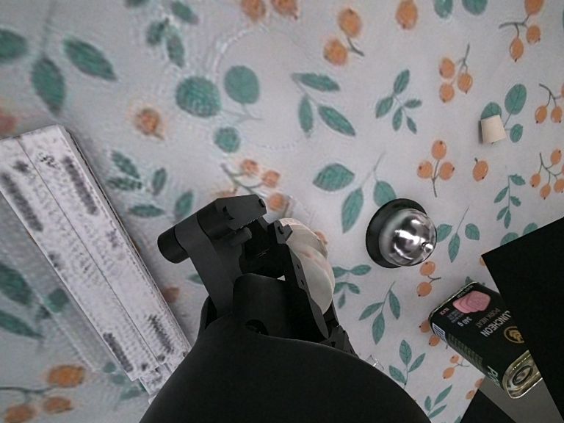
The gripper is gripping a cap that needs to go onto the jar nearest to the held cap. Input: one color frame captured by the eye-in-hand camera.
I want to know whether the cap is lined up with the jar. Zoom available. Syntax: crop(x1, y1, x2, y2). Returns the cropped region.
crop(210, 170, 370, 330)
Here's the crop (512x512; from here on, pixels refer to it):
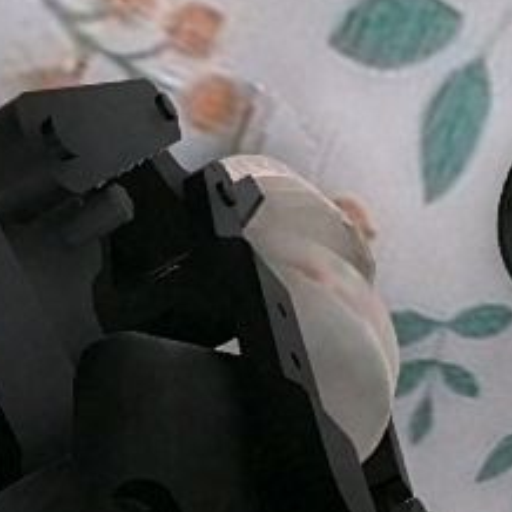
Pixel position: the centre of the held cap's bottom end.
(269, 343)
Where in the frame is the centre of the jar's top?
(290, 288)
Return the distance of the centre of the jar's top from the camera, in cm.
19.9 cm
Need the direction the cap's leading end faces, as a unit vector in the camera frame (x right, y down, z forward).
[0.30, -0.32, 0.90]
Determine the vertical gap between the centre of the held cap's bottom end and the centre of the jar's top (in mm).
31.5 mm
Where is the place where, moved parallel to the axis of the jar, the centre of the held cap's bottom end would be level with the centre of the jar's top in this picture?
(232, 283)
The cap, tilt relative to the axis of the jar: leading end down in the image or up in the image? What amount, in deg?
up, 6°
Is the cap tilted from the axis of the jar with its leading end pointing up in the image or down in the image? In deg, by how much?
up, 6°
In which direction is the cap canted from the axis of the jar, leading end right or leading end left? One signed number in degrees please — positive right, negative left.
32
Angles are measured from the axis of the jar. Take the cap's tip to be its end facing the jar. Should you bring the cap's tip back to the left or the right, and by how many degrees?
The left, 32°
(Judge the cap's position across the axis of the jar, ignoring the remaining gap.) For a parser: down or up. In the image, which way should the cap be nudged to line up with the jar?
down
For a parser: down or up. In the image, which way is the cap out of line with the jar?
up
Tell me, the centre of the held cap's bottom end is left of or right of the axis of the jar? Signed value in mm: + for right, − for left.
-15.6
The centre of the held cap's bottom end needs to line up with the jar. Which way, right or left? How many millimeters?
right, 15.6 mm
